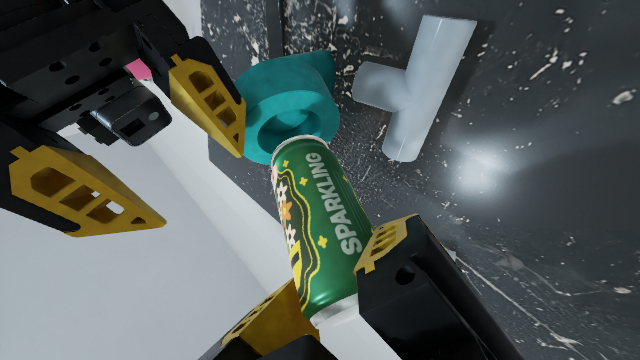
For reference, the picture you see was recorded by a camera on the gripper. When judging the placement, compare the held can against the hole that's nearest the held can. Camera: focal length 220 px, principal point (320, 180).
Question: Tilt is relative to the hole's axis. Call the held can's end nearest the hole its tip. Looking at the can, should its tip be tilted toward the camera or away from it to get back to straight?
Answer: toward
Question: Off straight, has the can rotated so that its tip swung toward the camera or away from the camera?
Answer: Away from the camera
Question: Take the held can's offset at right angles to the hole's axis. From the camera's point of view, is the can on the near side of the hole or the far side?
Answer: The far side.
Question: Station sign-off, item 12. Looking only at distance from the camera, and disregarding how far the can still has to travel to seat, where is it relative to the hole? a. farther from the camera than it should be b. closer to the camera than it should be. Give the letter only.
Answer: a
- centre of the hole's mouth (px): (291, 135)
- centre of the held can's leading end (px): (300, 159)
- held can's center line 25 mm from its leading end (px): (308, 180)
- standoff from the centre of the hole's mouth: 24.5 mm
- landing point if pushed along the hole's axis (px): (293, 138)
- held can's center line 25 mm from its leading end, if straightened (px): (309, 183)
